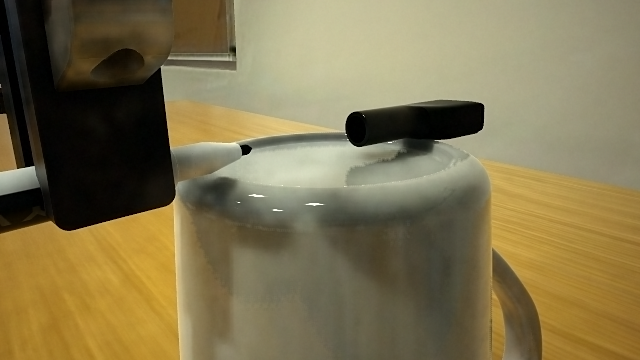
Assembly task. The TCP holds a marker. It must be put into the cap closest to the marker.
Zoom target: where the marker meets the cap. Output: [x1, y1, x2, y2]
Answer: [110, 0, 400, 290]
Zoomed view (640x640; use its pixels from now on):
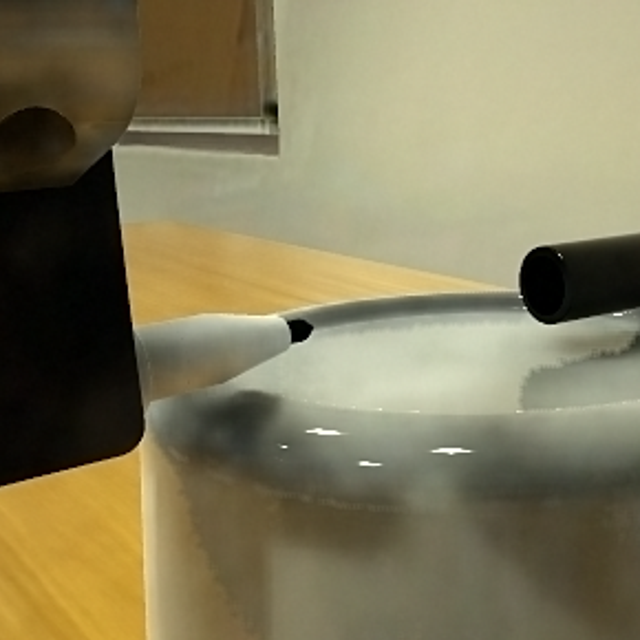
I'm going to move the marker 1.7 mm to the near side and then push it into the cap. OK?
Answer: No. That move goes the wrong way. Tilt the marker's back end 2° toward the top of the picture and 3° to the far side, pivoting on its leading end. Move the marker 1.7 mm to the far side. Then push it straight in.
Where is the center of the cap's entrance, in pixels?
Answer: [543, 285]
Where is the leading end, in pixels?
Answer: [314, 327]
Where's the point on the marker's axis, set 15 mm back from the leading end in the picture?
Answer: [185, 354]
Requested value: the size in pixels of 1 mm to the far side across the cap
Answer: 5.4
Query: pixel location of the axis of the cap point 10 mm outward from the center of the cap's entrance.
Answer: [481, 296]
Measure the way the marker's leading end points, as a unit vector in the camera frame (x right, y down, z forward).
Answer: [0.74, -0.22, 0.64]
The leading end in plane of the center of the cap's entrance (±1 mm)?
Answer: No
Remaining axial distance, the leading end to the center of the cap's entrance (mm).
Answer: 34.1 mm
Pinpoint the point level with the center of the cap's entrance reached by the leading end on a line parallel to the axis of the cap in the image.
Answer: [553, 287]
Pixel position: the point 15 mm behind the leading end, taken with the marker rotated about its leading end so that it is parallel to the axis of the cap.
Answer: [180, 349]
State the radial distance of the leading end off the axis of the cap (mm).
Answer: 1.7 mm
